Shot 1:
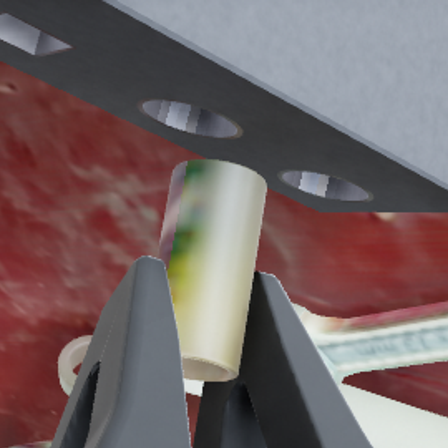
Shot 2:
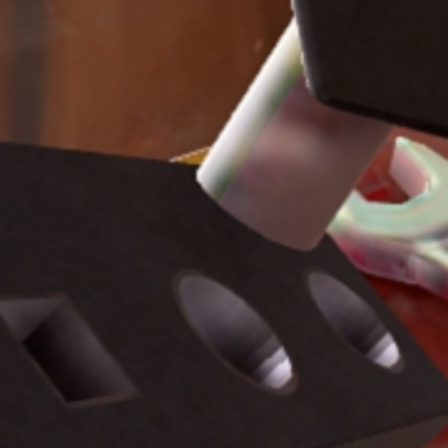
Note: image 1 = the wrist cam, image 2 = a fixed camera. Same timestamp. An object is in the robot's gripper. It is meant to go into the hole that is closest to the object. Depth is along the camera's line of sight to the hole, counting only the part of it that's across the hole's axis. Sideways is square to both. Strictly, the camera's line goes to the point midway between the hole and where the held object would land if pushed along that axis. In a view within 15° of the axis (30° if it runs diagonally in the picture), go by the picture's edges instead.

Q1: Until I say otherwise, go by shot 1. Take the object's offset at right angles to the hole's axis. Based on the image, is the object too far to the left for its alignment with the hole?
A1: No
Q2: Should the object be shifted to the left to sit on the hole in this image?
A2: Yes
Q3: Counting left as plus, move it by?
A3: 6.2 mm
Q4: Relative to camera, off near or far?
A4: Near
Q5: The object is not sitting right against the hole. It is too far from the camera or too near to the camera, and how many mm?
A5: Too near to the camera, by 5.2 mm.
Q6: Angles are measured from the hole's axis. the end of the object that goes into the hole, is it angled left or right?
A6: left
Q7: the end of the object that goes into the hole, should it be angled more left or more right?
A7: right
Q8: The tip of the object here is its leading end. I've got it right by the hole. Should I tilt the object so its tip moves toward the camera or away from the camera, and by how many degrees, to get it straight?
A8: Tip toward the camera, 10°
